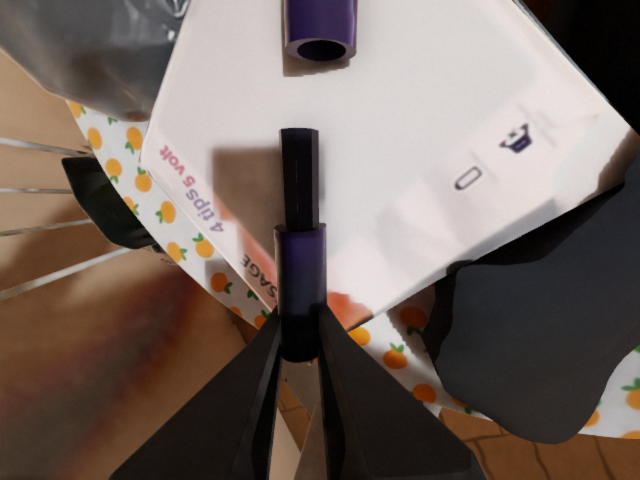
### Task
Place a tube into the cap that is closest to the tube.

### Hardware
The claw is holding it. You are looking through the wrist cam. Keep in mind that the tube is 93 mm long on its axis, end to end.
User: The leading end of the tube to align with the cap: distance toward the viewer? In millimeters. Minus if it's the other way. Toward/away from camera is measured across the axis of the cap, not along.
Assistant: 3.9
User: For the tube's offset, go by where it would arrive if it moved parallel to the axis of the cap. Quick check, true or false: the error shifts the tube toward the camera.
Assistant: False
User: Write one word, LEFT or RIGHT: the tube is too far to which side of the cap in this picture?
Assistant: LEFT
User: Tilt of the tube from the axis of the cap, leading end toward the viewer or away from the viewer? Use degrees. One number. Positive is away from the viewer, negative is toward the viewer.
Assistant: 2
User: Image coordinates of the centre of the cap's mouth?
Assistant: [321, 51]
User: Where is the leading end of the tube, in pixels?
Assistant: [298, 130]
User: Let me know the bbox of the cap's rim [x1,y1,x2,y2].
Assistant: [297, 39, 346, 60]
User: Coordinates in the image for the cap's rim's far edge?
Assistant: [320, 61]
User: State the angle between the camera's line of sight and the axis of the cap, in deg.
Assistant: 70°
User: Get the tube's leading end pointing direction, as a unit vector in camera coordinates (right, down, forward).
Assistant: [0.00, -0.95, -0.31]
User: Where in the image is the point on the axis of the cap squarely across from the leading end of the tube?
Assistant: [321, 129]
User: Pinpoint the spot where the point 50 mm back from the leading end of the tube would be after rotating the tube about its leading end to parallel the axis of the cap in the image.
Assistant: [302, 262]
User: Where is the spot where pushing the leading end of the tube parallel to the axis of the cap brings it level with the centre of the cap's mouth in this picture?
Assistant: [296, 56]
